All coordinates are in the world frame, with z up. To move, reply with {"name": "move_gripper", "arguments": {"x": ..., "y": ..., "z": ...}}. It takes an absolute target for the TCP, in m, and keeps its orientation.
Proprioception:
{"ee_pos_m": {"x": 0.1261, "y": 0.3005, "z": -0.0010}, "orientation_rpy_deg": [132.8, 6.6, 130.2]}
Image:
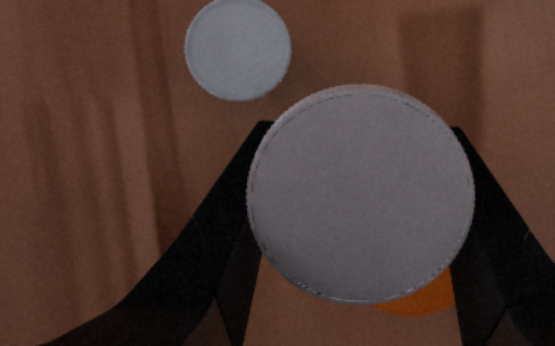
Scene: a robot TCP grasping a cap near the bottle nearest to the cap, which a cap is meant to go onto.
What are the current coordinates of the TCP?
{"x": 0.1261, "y": 0.3005, "z": -0.0010}
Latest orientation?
[132.8, 6.6, 130.2]
